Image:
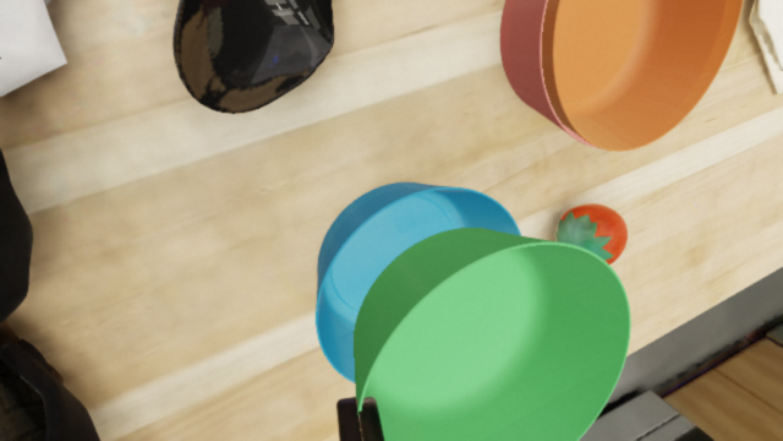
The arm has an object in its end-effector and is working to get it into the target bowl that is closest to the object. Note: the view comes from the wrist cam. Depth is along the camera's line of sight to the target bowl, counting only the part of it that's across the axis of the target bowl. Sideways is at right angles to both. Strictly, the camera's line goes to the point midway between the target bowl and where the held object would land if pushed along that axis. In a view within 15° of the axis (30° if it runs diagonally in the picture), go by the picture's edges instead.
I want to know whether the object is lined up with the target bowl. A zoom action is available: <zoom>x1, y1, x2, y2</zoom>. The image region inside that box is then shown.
<zoom>290, 90, 620, 420</zoom>
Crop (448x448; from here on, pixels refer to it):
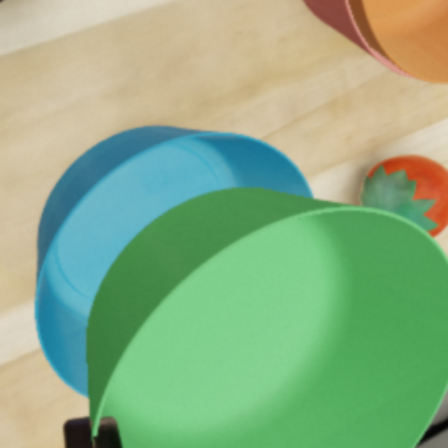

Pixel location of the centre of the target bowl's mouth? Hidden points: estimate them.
(189, 281)

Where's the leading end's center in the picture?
(216, 313)

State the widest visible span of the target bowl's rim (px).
310 px

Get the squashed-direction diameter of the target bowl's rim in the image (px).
230 px

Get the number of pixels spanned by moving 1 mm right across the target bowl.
2.6

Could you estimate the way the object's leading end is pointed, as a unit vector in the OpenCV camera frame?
[-0.35, -0.33, 0.88]

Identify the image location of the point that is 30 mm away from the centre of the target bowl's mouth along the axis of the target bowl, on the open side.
(230, 328)

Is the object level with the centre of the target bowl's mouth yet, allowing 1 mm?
no

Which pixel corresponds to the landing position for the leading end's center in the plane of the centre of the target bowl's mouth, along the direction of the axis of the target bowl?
(190, 283)

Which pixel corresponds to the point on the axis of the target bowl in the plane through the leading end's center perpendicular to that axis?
(215, 311)

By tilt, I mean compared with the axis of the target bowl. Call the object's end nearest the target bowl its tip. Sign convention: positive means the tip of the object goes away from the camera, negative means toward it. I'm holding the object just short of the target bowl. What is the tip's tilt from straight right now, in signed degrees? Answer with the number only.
3

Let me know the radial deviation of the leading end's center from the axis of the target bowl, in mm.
1 mm
